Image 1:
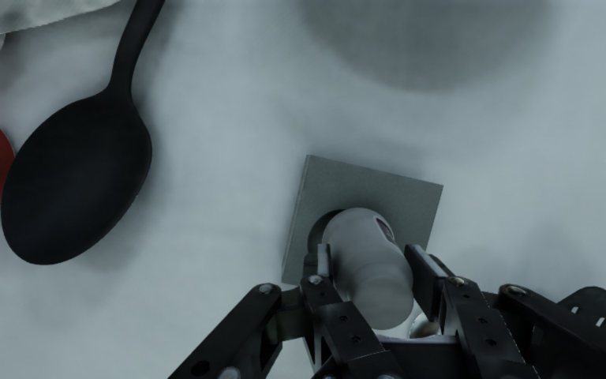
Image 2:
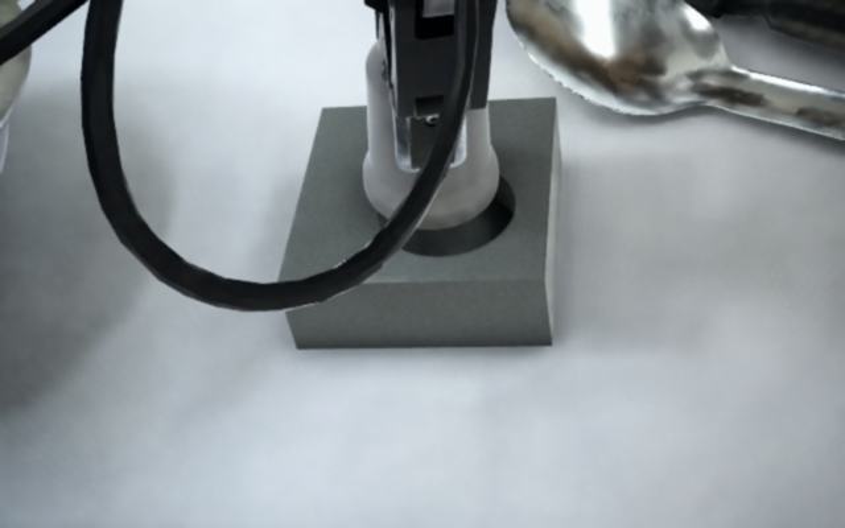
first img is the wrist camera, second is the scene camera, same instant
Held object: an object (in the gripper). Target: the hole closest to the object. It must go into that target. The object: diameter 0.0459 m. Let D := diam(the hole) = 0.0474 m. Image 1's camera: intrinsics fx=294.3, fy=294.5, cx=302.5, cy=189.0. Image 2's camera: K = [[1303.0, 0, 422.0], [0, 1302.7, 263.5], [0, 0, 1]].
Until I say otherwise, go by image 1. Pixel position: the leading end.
[356, 240]

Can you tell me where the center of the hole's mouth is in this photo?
[342, 243]

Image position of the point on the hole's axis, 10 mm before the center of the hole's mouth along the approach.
[345, 248]

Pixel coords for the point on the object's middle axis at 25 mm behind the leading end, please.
[363, 257]

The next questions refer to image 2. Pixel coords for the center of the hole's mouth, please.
[446, 207]

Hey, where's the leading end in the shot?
[431, 181]

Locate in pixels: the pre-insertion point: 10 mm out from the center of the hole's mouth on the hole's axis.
[442, 185]

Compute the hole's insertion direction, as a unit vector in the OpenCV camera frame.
[0.14, 0.70, 0.70]

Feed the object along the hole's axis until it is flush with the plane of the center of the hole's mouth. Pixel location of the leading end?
[433, 193]

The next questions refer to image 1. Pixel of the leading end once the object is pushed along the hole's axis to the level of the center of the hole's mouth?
[354, 238]

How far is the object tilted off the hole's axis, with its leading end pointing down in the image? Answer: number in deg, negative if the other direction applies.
-5

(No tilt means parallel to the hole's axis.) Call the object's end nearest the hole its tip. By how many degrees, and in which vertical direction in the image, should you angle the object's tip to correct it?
5° down

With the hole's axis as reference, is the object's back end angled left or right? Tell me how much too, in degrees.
6 degrees left

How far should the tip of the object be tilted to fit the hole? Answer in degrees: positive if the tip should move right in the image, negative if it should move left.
-6°

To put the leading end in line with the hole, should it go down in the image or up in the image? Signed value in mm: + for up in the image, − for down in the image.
-3

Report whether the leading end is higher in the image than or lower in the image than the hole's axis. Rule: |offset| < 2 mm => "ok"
higher

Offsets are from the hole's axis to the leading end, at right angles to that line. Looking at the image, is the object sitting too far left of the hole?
No

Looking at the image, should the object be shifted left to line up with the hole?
Yes
